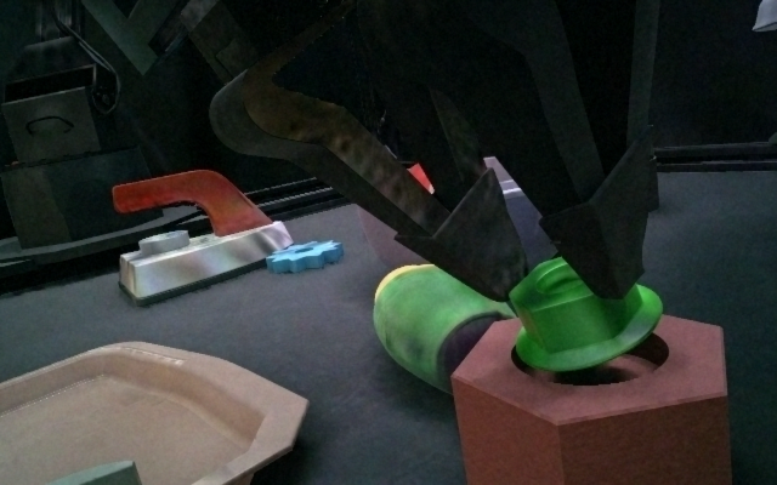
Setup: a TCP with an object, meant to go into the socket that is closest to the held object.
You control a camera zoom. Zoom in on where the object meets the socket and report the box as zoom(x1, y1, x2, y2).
zoom(450, 185, 750, 485)
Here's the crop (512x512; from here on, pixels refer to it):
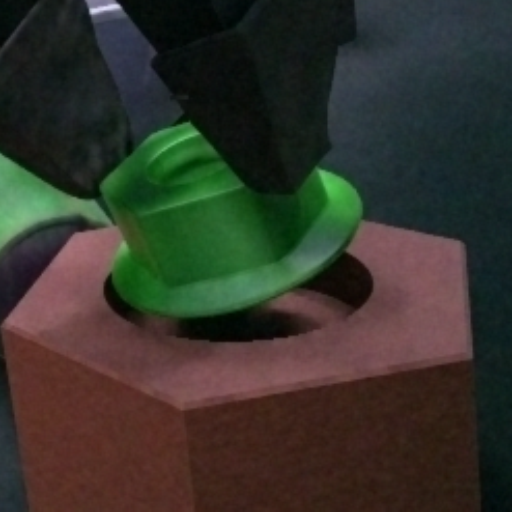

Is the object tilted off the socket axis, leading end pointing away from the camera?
yes

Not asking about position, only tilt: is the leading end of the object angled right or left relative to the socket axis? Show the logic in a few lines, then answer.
Leading end at [232, 240]
10 mm back along its center line: [203, 177]
If it were straight, that would be at [224, 169]
The difference has a component of 21.7 px left
At about 8.04 px/mm, that's 21.7 / 8.04 = 2.7 mm
Its top leans asin(2.7 / 10) = 16° that way, so its leading end points right
Final answer: right

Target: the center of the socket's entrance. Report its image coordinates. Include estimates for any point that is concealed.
[232, 281]

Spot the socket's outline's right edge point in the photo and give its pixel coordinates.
[371, 275]

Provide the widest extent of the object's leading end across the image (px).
260 px

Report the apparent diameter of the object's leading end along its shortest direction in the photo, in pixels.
128 px

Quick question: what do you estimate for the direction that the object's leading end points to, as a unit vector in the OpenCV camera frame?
[0.45, 0.86, 0.25]

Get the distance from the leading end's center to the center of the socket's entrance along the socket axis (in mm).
5.8 mm

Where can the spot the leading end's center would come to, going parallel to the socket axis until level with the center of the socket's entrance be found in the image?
[236, 281]
